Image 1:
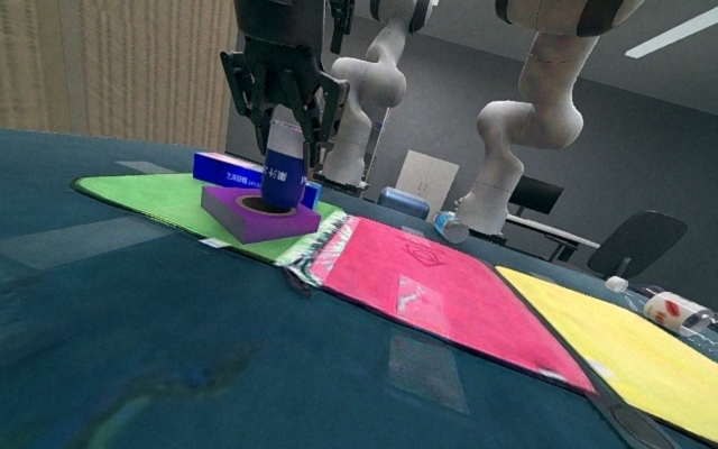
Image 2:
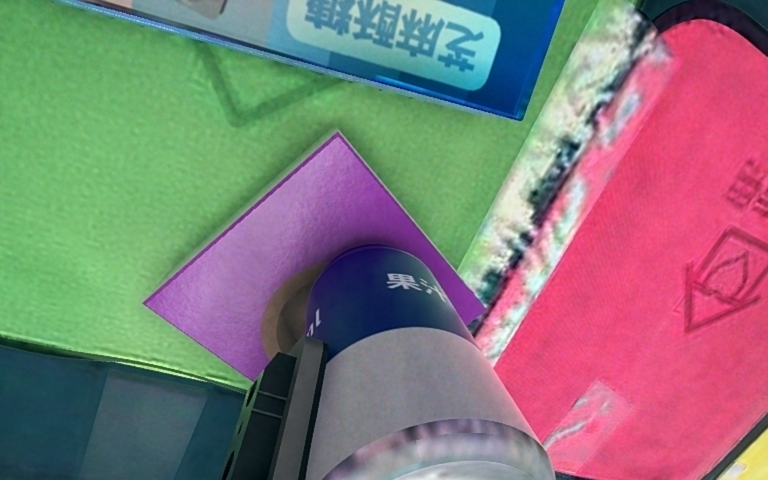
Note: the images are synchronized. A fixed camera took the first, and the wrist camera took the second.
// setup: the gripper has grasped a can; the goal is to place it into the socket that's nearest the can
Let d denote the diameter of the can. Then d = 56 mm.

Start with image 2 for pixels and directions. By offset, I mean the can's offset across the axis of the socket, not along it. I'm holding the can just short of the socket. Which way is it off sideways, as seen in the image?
Right.
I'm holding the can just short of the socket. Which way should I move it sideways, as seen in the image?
Left.
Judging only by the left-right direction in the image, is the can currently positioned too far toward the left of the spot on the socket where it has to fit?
No
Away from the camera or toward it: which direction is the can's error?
Toward the camera.
